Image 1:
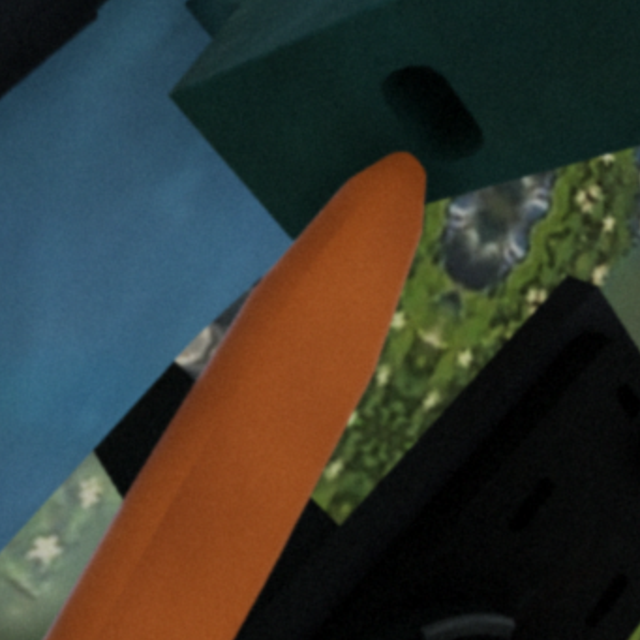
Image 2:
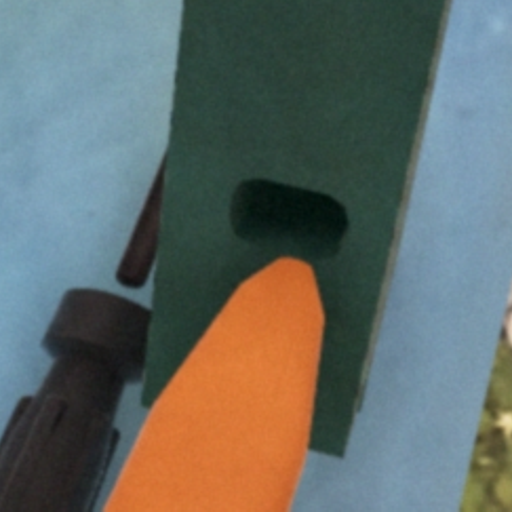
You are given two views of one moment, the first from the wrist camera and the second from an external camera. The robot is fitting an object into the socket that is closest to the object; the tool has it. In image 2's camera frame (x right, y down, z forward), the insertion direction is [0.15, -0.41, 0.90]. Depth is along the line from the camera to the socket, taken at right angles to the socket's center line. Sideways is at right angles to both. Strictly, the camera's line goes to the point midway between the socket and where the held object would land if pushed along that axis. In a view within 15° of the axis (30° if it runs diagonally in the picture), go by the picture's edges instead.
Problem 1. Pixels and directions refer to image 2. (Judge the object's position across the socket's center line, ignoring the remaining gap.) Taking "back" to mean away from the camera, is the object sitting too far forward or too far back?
too far back
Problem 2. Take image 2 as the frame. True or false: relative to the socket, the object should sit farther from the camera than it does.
False
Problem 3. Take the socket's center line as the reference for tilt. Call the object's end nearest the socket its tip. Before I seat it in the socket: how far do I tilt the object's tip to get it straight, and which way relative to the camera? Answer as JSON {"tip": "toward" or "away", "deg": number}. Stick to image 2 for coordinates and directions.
{"tip": "away", "deg": 5}
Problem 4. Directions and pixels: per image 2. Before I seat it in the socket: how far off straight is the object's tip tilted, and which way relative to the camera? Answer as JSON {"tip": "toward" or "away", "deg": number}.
{"tip": "toward", "deg": 5}
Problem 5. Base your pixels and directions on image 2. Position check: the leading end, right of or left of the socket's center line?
right
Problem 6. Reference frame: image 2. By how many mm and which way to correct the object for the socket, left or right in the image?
3.6 mm left
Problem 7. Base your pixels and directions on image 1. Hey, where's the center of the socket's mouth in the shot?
[432, 114]
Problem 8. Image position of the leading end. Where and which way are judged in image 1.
[406, 167]
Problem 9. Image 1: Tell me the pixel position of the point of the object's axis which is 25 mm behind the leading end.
[324, 311]
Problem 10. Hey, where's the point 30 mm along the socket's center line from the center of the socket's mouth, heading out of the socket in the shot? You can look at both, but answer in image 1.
[354, 278]
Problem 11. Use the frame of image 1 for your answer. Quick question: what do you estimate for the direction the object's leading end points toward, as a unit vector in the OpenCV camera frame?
[0.39, -0.64, 0.66]
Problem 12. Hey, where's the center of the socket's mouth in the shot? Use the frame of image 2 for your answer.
[288, 219]
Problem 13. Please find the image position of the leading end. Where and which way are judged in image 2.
[293, 274]
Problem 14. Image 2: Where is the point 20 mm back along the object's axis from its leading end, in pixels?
[250, 381]
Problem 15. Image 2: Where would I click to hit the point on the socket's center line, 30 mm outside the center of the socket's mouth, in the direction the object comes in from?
[222, 354]
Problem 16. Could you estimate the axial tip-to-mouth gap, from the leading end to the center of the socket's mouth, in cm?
0.63
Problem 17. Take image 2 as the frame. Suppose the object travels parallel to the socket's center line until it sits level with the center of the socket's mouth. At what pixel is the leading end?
[303, 249]
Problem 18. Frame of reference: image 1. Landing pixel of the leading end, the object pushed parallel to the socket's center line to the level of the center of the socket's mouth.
[420, 137]
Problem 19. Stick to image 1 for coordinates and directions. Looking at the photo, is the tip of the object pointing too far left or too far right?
It's pointing too far right.
